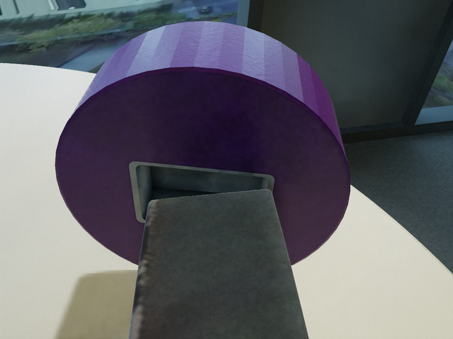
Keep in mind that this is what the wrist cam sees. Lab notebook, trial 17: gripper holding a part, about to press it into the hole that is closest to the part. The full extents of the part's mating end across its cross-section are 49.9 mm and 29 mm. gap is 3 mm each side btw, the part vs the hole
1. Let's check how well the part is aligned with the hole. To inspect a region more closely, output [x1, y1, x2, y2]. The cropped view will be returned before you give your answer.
[70, 59, 350, 339]
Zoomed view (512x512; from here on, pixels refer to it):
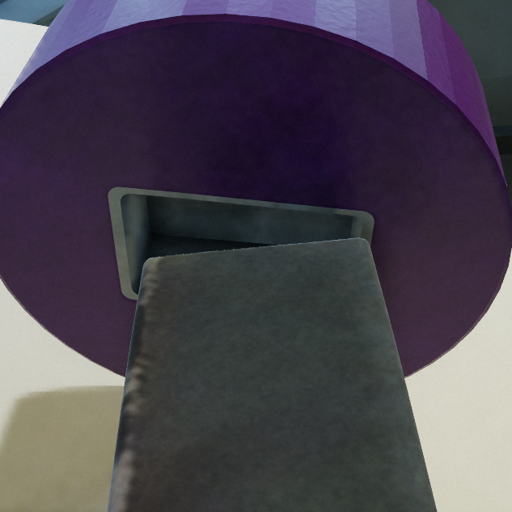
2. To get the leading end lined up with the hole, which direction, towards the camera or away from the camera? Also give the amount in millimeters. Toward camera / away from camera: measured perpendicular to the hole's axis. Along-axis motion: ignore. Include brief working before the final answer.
Leading end at (262, 289), hole at (240, 257)
Gap along the axis ≈ 12.0 mm
Pushed straight in, it lands at (266, 252)
Its miss has a component of 8.3 px towards the camera
Scale that way ≈ 2.92 px/mm
Offset = 8.3 / 2.92 = 2.8 mm
=> Away, 2.8 mm
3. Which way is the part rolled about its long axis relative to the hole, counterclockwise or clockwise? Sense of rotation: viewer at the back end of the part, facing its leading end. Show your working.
Across its leading end, its midline runs from (156, 301) to (368, 277)
Matched to the hole, that would run from (154, 288) to (367, 290)
So it's rolled about 9° counterclockwise
=> Counterclockwise
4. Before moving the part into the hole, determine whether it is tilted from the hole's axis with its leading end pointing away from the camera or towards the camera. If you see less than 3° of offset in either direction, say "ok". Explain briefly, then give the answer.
Leading end at (262, 289)
50 mm back along its center line: (271, 482)
If it were straight, that would be at (238, 499)
The difference has a component of 17.3 px towards the camera
At about 2.83 px/mm, that's 17.3 / 2.83 = 6.1 mm
Its back end leans asin(6.1 / 50) = 7° that way, so its leading end points away from the camera
=> Away
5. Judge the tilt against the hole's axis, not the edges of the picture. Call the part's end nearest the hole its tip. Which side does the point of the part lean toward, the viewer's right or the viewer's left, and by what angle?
The viewer's left, 6°
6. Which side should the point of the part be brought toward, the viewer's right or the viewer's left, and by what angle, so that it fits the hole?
The viewer's right, 6°
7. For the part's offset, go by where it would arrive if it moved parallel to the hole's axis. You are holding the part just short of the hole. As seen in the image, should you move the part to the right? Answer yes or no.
No
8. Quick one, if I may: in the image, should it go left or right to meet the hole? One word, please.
left
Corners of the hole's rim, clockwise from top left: (119, 192), (365, 213), (347, 314), (131, 295)
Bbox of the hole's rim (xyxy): [119, 192, 365, 314]
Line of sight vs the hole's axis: 46°
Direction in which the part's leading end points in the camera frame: [-0.06, -0.57, 0.82]
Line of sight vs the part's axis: 42°
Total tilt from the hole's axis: 9°
